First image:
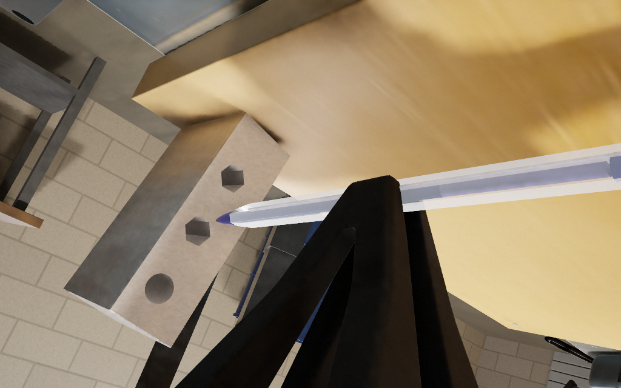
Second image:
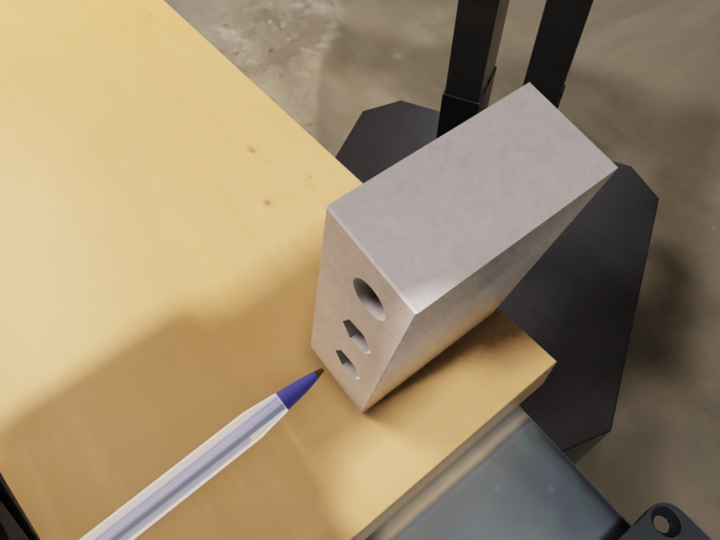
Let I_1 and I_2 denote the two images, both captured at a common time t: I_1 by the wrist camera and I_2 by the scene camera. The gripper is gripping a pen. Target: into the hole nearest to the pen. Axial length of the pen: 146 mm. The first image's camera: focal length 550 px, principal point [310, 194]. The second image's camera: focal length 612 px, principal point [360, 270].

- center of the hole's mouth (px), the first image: [197, 230]
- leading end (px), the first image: [216, 220]
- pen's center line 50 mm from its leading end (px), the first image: [303, 208]
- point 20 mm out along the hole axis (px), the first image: [224, 233]
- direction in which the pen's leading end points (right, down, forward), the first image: [-0.65, 0.10, 0.75]
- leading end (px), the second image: [323, 368]
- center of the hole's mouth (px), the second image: [356, 336]
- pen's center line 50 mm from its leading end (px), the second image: [152, 503]
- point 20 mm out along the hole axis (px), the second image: [291, 383]
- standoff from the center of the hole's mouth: 10.6 mm
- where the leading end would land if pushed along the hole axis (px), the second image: [356, 345]
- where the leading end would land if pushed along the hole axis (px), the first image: [203, 219]
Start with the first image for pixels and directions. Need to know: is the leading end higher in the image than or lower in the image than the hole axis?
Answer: higher
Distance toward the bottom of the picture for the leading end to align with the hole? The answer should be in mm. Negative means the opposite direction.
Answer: +4.4
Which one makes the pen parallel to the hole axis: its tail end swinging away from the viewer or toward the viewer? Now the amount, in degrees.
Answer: toward, 1.8°
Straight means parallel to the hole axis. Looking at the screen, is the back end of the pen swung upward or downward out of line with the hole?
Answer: upward
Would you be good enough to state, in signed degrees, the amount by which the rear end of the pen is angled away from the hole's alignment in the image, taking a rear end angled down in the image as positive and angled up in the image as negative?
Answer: -5.6°
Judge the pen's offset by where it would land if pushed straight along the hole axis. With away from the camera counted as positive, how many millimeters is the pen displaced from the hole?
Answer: 1.8 mm
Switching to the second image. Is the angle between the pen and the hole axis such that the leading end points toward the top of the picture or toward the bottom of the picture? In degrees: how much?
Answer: up, 2.4°
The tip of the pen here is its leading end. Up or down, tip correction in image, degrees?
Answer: Down 2.4°
